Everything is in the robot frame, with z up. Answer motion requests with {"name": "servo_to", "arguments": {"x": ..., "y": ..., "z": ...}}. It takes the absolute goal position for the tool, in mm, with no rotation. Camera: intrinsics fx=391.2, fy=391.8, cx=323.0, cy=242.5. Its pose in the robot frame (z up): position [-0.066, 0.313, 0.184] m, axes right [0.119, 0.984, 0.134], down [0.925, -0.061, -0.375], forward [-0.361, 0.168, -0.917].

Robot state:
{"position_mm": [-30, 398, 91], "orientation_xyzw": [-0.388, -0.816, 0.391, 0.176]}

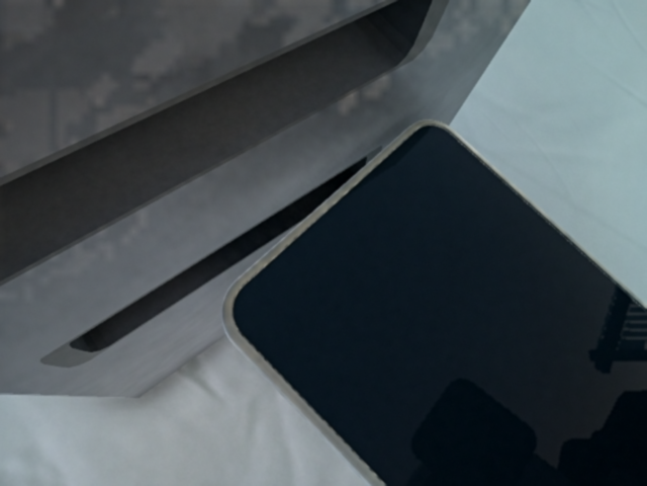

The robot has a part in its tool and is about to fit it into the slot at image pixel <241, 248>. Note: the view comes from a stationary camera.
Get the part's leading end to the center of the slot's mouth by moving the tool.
{"name": "servo_to", "arguments": {"x": -24, "y": 376, "z": 79}}
